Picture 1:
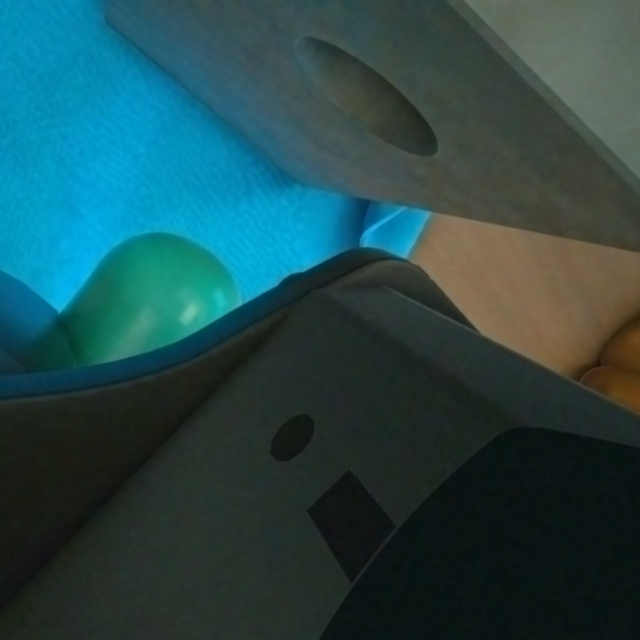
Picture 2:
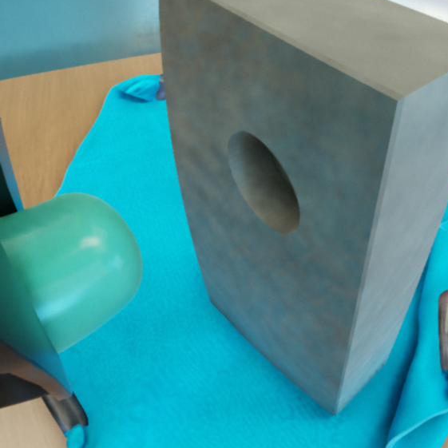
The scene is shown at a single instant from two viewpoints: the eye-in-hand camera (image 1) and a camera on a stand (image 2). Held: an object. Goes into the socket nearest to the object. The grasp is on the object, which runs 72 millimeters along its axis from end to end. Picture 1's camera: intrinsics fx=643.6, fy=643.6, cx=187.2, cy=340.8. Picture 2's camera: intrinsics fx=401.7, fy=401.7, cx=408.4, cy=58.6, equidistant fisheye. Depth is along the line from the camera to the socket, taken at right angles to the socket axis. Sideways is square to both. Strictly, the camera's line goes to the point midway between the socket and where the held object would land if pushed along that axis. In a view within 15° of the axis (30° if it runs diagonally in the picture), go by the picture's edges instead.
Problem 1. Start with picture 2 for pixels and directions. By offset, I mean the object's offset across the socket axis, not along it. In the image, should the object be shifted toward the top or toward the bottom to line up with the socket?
Toward the bottom
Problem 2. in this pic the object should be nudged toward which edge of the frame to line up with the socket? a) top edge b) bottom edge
b
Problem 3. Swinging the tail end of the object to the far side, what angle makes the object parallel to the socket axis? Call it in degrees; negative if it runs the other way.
-4
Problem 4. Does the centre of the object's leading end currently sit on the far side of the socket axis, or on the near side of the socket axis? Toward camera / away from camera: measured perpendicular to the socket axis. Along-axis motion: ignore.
Far side
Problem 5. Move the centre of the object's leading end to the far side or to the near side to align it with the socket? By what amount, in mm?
Near side, 1.8 mm
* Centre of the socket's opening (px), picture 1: [364, 99]
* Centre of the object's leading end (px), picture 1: [218, 259]
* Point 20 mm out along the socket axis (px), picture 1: [269, 221]
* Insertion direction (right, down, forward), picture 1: [0.61, -0.78, -0.17]
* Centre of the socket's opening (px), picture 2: [260, 184]
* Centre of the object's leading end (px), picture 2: [136, 241]
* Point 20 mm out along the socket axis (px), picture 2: [179, 228]
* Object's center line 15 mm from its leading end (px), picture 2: [63, 264]
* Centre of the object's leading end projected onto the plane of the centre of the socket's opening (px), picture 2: [253, 179]
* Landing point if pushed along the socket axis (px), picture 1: [350, 88]
